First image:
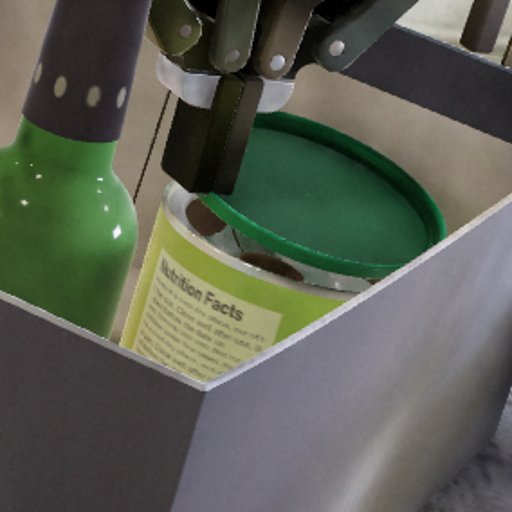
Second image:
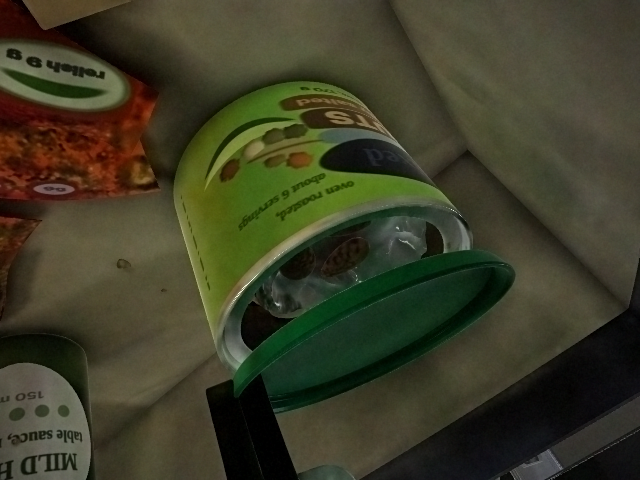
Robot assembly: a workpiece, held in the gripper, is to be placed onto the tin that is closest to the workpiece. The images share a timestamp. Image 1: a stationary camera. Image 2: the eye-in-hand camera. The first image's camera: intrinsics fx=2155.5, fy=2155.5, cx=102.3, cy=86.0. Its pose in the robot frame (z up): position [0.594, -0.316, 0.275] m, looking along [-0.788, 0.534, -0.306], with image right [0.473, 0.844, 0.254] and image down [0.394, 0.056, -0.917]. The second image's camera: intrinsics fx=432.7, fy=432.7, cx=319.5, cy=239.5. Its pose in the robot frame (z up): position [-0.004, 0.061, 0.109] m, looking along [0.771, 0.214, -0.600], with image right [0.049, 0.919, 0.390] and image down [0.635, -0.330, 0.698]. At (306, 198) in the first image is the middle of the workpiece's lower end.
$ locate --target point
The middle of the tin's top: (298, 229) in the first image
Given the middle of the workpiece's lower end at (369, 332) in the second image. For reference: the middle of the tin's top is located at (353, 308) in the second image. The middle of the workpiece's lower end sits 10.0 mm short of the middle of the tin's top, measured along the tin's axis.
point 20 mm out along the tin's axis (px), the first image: (316, 170)
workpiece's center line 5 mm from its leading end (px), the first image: (312, 185)
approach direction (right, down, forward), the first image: [-0.25, 0.92, 0.31]
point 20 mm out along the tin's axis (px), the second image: (384, 363)
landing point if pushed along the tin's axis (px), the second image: (355, 305)
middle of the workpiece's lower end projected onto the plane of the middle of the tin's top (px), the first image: (297, 227)

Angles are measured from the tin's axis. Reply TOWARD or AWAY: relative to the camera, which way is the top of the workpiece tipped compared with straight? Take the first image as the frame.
TOWARD

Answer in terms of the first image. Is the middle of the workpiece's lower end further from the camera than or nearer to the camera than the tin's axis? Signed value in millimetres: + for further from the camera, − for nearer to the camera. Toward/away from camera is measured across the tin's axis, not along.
1.1

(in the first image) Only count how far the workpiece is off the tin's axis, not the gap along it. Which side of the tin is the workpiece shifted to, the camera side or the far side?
The far side, 1.1 mm.

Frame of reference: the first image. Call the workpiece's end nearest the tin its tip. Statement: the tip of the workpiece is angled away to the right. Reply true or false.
false
